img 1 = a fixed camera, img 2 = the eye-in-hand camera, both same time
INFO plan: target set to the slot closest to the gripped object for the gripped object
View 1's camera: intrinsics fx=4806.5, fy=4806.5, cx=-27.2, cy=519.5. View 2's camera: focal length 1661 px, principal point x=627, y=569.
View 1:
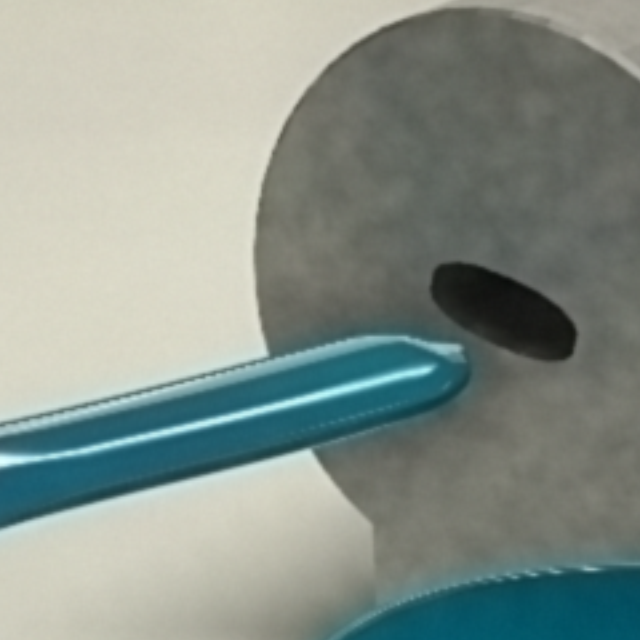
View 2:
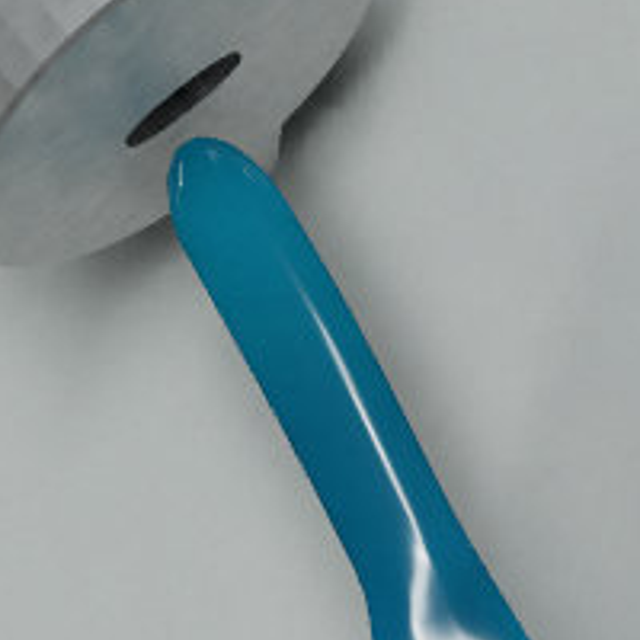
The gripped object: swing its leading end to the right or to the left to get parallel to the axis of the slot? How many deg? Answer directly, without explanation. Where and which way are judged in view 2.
12 degrees left
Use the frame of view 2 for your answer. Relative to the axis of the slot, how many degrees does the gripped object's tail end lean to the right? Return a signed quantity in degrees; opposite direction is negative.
-12
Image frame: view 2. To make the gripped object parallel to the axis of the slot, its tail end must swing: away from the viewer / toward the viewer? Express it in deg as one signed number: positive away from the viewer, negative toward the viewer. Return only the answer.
1
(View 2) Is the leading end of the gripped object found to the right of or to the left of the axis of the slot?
Left
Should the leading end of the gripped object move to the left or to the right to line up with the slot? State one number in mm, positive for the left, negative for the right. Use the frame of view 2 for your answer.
-2.3
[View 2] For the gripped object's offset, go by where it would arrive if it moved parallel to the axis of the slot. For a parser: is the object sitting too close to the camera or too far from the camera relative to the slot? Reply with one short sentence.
It is too far from the camera.
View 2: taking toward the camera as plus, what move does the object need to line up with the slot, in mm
+4.3 mm
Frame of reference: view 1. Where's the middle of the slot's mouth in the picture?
x=502, y=311
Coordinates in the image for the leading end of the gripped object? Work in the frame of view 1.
x=457, y=355
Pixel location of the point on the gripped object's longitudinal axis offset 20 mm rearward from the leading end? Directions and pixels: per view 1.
x=286, y=399
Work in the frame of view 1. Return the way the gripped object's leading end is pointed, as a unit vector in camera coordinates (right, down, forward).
[0.76, -0.20, 0.61]
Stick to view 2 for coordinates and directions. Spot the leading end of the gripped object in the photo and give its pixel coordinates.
x=190, y=143
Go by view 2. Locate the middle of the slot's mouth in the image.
x=183, y=99
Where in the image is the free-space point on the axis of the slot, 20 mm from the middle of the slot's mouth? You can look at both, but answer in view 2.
x=311, y=251
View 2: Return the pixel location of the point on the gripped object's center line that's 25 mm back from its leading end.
x=304, y=355
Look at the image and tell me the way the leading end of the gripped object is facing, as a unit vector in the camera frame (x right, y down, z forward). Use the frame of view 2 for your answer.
[-0.47, -0.88, 0.01]
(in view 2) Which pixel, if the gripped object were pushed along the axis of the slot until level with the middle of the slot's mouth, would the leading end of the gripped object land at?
x=176, y=126
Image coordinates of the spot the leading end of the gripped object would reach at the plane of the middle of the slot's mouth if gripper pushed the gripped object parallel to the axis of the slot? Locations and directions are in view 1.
x=471, y=348
